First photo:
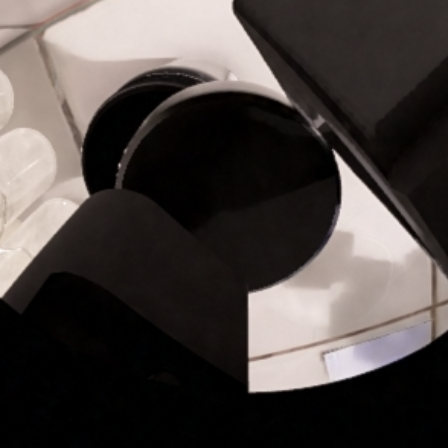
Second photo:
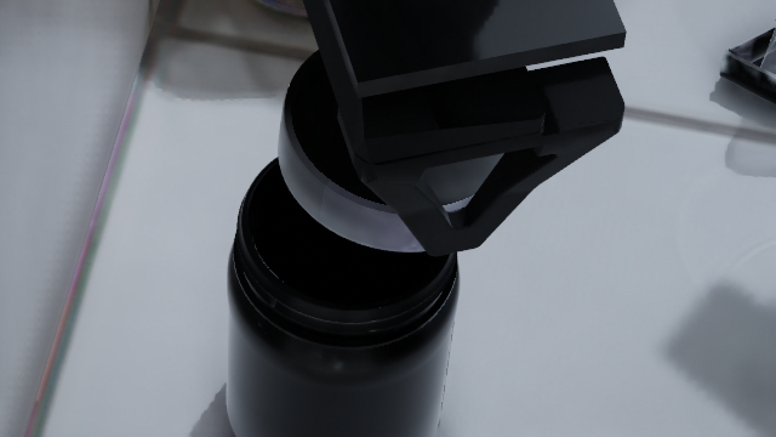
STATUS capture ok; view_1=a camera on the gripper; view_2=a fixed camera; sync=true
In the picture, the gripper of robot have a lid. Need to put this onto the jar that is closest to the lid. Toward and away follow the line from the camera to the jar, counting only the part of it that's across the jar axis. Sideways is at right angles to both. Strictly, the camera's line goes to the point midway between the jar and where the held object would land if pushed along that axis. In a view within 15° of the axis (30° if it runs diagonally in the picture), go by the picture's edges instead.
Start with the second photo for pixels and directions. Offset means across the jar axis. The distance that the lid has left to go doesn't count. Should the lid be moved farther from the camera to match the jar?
No
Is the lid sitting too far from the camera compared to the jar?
Yes
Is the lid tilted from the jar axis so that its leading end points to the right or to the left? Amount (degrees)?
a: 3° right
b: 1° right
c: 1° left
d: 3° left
d
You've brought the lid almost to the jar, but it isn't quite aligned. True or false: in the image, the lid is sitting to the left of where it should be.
False
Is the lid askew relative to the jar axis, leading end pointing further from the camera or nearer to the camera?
Nearer
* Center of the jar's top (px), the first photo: (159, 172)
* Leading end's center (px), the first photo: (228, 183)
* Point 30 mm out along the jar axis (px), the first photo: (135, 214)
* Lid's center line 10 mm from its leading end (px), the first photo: (228, 198)
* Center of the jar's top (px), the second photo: (348, 221)
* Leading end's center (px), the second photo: (397, 156)
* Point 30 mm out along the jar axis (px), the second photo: (353, 153)
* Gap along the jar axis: 4.4 mm
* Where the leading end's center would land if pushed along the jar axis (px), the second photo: (396, 166)
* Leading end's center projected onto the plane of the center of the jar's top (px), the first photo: (228, 178)
